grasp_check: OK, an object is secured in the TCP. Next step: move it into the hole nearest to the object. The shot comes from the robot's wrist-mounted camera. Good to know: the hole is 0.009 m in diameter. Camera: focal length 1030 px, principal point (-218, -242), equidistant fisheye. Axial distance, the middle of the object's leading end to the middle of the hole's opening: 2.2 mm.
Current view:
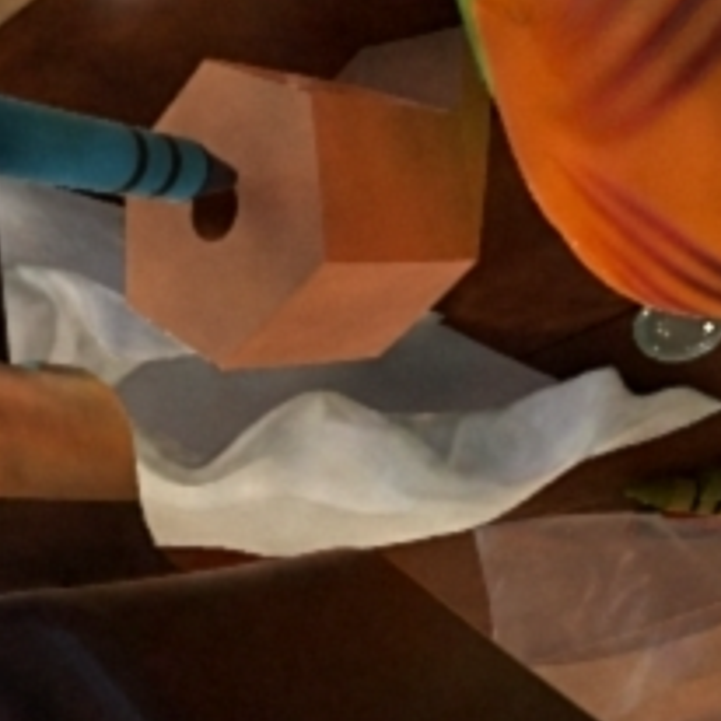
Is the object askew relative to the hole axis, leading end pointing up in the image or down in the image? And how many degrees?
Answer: down, 1.2 deg
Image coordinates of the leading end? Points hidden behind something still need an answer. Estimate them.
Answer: (231, 178)
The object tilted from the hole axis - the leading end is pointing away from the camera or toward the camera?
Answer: away
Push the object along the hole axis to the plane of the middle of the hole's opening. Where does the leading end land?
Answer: (243, 179)
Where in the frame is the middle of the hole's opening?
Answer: (213, 208)
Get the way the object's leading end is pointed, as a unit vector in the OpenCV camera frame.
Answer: [0.80, 0.37, 0.47]
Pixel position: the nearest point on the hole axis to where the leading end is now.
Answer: (202, 207)
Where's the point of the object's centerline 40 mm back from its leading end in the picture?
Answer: (28, 141)
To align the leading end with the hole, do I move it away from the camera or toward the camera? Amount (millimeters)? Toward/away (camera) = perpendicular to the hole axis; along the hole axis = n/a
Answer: away, 5 mm
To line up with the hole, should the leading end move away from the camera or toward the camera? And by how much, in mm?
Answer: away, 5 mm
